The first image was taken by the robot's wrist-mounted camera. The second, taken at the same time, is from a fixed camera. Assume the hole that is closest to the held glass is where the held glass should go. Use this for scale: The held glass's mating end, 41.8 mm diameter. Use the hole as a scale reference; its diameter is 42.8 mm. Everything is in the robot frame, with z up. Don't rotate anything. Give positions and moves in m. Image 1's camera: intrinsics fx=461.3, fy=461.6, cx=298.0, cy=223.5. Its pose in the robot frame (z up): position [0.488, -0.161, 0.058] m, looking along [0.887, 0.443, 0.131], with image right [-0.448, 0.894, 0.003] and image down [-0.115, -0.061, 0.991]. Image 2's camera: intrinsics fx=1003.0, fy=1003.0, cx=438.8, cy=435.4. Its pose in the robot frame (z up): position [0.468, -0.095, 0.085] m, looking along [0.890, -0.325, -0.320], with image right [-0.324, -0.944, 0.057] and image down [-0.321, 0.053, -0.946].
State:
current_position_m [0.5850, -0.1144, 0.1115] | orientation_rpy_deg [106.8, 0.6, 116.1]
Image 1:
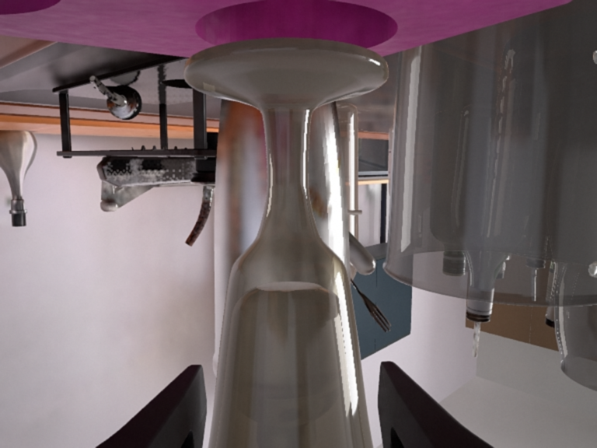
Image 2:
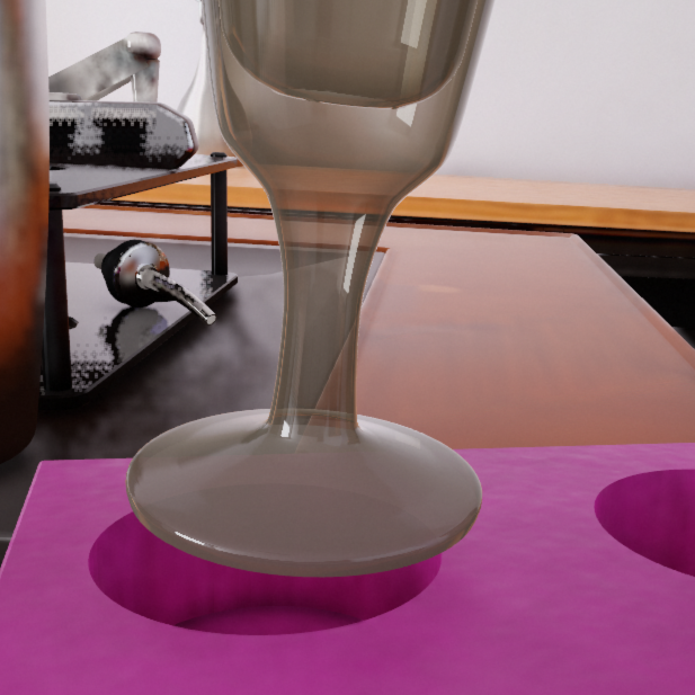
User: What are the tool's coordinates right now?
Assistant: [0.5850, -0.1144, 0.1115]
